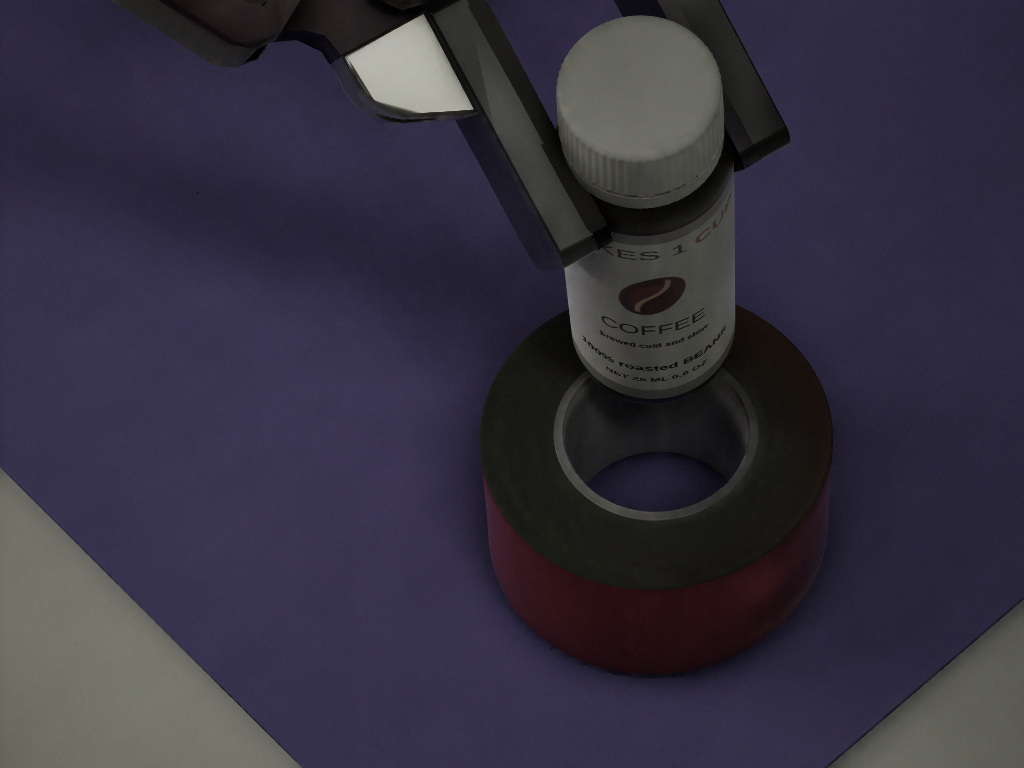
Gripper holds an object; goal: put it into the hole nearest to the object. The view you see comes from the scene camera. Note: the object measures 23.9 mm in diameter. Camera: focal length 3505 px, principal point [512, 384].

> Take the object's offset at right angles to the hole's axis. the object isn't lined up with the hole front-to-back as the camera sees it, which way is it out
back, away from the camera
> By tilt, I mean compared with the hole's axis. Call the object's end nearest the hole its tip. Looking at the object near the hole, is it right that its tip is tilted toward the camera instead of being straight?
No
